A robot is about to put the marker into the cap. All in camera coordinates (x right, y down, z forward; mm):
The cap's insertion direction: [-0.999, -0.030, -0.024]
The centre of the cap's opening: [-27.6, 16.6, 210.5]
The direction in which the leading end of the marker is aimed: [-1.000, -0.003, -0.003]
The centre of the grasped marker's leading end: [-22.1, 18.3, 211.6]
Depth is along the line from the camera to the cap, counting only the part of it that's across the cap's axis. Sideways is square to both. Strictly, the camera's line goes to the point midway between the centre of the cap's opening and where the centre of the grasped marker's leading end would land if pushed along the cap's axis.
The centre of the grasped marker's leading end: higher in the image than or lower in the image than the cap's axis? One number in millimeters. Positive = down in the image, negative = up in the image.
+1.5
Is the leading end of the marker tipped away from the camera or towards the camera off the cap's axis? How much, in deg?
Away, 1°
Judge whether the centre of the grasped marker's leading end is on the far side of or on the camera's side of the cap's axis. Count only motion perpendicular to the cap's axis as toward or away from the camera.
Far side
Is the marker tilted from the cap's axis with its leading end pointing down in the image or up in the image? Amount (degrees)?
Down, 1°
